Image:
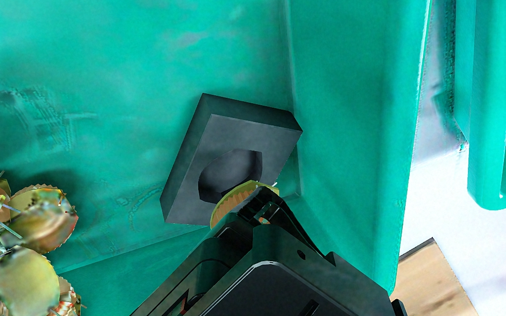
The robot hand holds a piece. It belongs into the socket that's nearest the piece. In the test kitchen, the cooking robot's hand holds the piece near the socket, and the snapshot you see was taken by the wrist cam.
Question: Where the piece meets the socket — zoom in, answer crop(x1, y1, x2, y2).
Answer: crop(200, 100, 370, 270)
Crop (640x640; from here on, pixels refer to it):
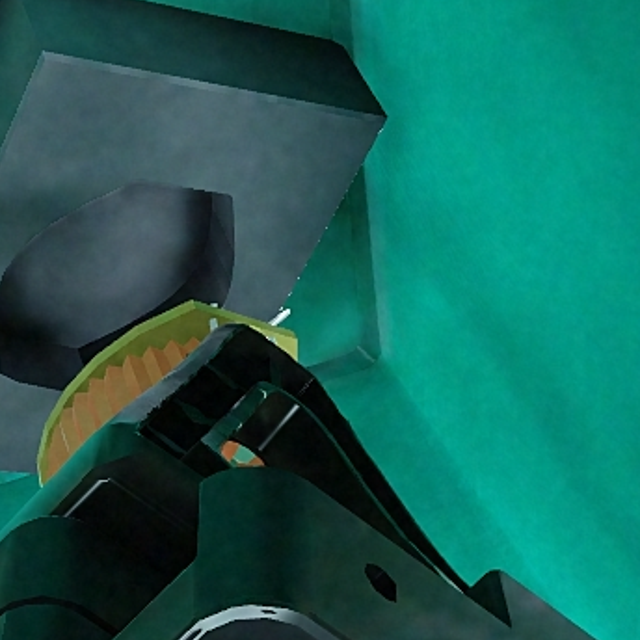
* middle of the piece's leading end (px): (166, 409)
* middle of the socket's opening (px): (114, 294)
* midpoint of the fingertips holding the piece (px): (165, 461)
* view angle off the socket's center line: 45.0°
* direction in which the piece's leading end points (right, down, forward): [-0.29, -0.62, 0.73]
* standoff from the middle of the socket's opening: 23.0 mm
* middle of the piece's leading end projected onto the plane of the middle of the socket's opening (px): (114, 280)

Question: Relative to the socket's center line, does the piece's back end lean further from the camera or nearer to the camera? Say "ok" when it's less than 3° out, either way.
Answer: ok

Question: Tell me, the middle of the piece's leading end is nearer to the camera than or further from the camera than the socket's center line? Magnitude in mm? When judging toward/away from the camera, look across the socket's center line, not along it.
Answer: nearer, 2.2 mm

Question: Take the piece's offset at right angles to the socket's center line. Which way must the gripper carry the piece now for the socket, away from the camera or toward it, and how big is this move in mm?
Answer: Away from the camera, 2.2 mm.
